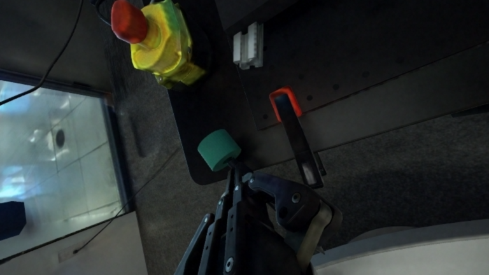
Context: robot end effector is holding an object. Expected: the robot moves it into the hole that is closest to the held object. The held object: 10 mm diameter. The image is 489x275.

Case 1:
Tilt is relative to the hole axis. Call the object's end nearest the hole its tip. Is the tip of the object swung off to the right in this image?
No.
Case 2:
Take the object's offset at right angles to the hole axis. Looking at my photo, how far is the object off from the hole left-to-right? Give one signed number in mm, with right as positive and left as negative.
+2.3 mm
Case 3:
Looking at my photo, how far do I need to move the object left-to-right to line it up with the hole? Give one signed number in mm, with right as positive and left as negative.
-2.3 mm
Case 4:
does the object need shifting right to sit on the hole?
no
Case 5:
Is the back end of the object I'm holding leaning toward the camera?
No.
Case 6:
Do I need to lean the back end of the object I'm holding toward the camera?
Yes.
